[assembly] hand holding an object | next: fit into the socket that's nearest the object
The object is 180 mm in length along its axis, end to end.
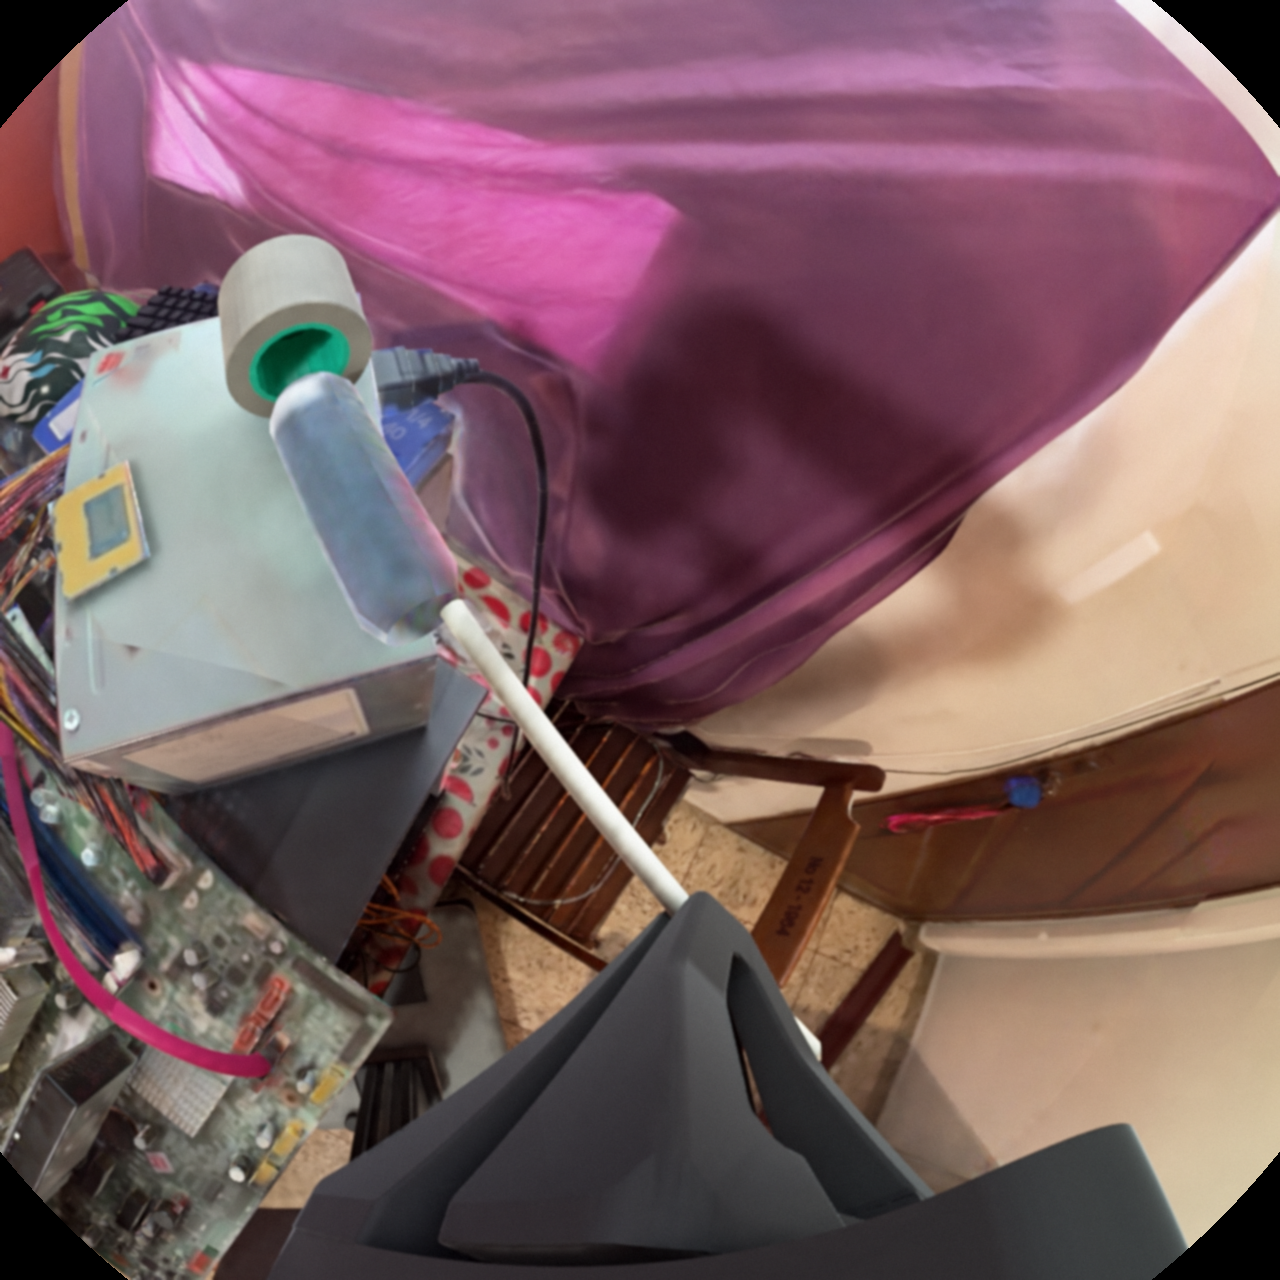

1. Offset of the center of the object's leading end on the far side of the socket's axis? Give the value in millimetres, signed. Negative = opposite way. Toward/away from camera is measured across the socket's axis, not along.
-0.4
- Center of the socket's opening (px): (299, 364)
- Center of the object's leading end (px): (308, 400)
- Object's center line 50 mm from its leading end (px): (396, 561)
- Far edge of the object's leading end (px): (315, 426)
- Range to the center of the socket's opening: 15.2 cm
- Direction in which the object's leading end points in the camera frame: [-0.59, -0.80, 0.11]
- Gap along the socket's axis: 13.9 mm
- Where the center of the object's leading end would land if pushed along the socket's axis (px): (298, 363)
